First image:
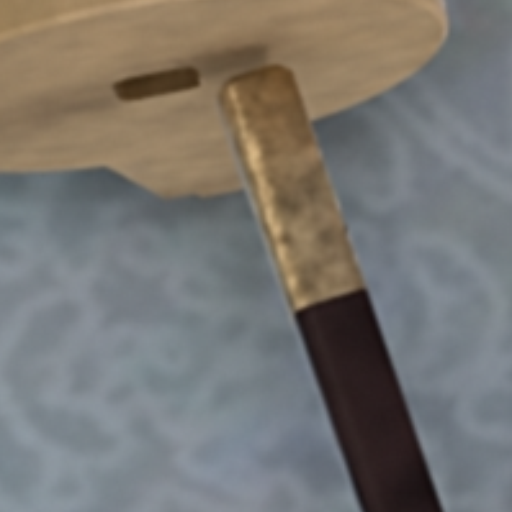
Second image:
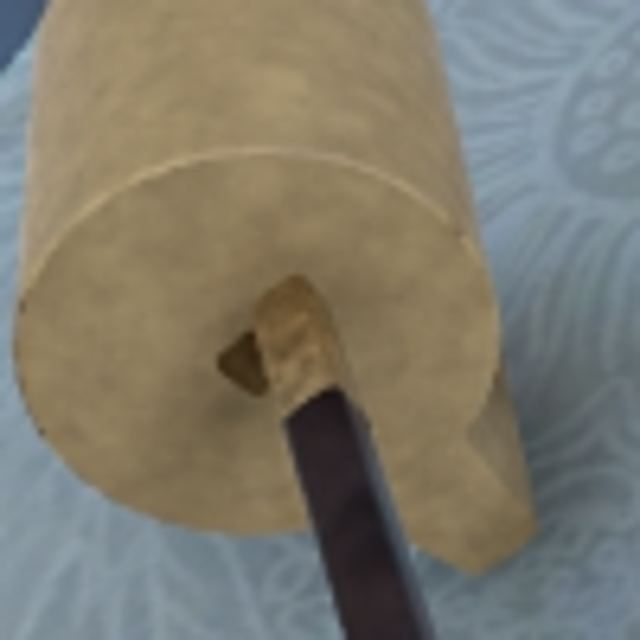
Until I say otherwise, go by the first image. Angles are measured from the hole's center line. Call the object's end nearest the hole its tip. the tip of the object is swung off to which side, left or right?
left

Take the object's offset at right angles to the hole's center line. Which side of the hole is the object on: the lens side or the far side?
the lens side

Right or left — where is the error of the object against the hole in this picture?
Right
